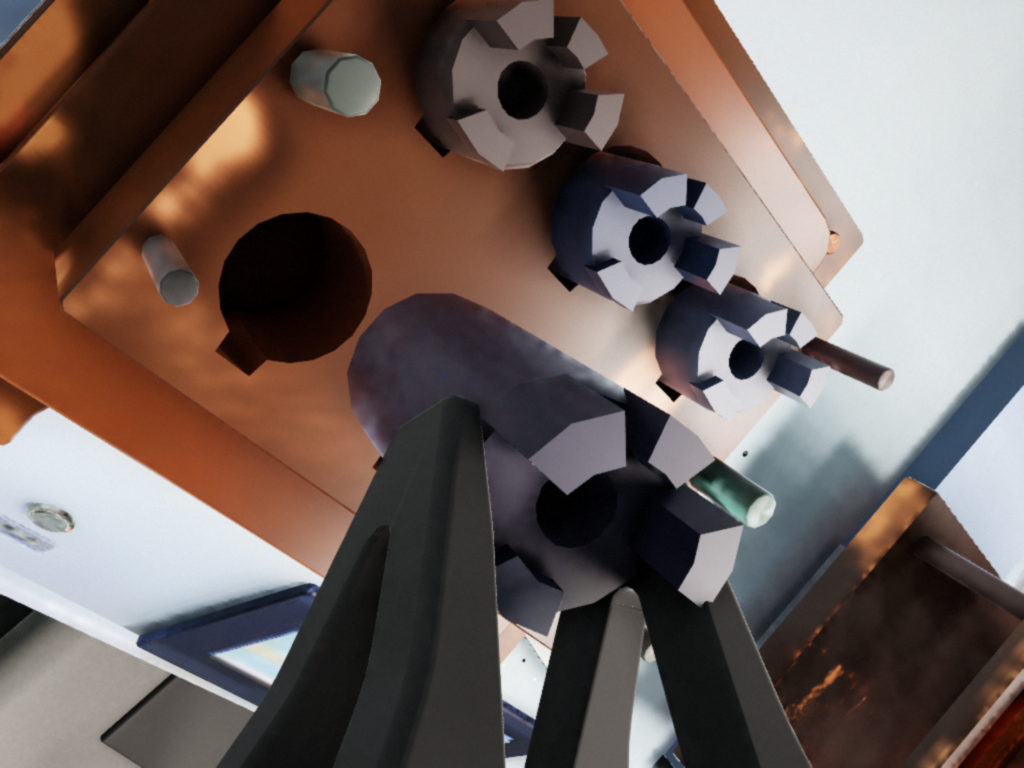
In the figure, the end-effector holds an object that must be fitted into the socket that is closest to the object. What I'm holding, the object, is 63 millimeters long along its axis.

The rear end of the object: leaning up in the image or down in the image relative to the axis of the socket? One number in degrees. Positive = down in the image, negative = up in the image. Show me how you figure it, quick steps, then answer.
Leading end at (434, 378)
50 mm back along its center line: (567, 498)
If it were straight, that would be at (592, 522)
The difference has a component of 29.3 px up in the image
At about 7.72 px/mm, that's 29.3 / 7.72 = 3.8 mm
Its rear end leans asin(3.8 / 50) = 4° that way, so its leading end points down in the image
=> -4
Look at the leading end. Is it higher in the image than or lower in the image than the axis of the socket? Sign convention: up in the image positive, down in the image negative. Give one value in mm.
-4.1
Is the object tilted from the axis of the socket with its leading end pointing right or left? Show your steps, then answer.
Leading end at (434, 378)
50 mm back along its center line: (567, 498)
If it were straight, that would be at (592, 522)
The difference has a component of 26.1 px left
At about 7.91 px/mm, that's 26.1 / 7.91 = 3.3 mm
Its rear end leans asin(3.3 / 50) = 4° that way, so its leading end points right
=> right
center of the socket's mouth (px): (291, 297)
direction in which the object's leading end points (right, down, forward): [-0.37, -0.28, 0.89]
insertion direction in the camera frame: [-0.43, -0.34, 0.84]
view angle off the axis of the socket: 20°
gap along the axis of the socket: 40.3 mm
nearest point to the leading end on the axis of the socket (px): (353, 366)
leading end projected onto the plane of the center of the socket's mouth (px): (359, 309)
